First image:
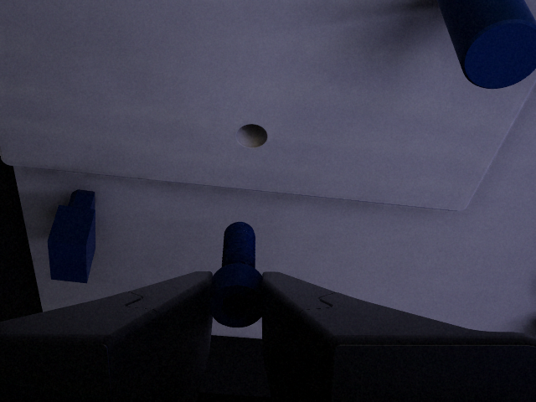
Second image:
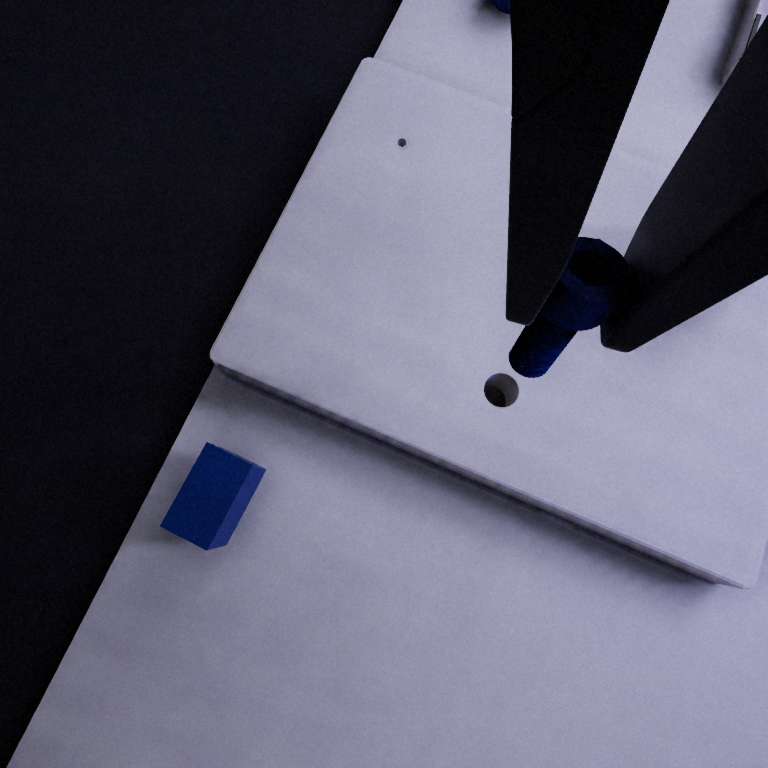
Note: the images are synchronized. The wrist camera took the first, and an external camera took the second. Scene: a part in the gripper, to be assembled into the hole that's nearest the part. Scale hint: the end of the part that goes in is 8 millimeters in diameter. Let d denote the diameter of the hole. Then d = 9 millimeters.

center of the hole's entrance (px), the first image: [251, 136]
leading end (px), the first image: [239, 234]
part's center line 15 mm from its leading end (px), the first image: [238, 270]
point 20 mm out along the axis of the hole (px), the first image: [250, 184]
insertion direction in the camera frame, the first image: [0.00, -0.73, 0.69]
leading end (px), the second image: [528, 361]
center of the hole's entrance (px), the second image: [501, 390]
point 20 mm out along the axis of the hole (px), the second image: [521, 371]
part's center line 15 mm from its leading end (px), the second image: [557, 318]
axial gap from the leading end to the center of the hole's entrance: 35.9 mm
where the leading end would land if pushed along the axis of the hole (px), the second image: [489, 397]
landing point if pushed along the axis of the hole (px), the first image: [243, 143]
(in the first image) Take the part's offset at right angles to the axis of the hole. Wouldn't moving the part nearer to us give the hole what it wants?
Yes
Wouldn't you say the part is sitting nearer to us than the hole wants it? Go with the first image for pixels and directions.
No
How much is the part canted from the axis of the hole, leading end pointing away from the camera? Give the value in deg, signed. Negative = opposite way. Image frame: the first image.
15
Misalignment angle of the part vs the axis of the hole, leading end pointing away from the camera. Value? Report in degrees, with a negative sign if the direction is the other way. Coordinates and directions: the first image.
15
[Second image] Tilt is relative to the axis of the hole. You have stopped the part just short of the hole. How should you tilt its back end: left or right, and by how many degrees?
Left, 5°
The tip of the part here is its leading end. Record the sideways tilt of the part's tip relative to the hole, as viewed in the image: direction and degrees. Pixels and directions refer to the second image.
Left, 5°
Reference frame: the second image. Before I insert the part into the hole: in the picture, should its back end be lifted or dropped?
Dropped
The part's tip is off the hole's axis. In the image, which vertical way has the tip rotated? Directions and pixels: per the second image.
Down
